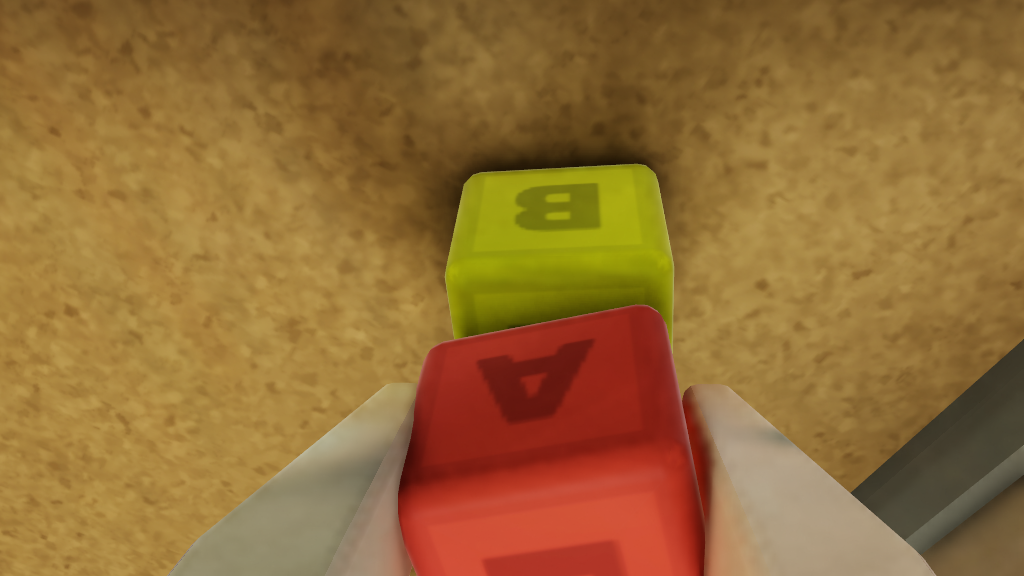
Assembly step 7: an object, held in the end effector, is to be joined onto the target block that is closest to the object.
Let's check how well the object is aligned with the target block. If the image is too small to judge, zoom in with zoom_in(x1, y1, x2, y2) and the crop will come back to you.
zoom_in(260, 46, 790, 576)
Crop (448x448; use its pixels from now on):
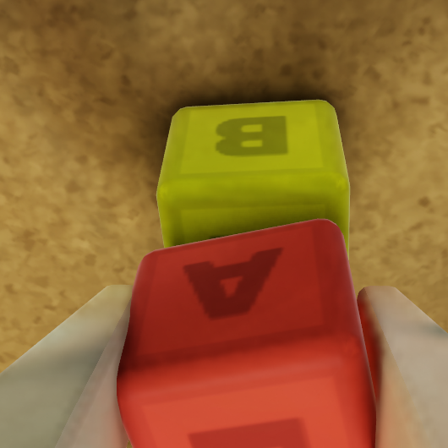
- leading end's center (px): (257, 309)
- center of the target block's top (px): (256, 264)
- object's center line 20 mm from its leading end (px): (257, 387)
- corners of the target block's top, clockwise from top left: (158, 194), (346, 185), (343, 326), (178, 331)
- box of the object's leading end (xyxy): [141, 211, 365, 393]
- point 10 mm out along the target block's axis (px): (255, 300)
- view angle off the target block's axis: 38 degrees
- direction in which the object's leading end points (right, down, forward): [0.06, -0.47, 0.88]
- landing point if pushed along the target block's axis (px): (257, 277)
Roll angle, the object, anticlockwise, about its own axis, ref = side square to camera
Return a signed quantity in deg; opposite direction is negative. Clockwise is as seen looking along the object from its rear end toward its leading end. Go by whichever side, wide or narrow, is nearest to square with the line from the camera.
+13
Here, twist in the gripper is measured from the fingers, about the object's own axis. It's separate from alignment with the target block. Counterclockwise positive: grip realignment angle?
-13°
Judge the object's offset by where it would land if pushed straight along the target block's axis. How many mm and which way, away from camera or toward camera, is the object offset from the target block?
3 mm away from the camera.
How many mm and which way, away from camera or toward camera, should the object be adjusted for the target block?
3 mm toward the camera.
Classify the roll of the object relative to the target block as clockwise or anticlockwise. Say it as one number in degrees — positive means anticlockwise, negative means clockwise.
+10
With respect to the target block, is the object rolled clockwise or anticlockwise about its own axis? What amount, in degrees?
10 degrees anticlockwise
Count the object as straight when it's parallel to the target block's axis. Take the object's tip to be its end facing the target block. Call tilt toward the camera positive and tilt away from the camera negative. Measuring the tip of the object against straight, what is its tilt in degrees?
-5°
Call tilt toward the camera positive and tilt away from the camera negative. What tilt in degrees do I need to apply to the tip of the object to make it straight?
+5°
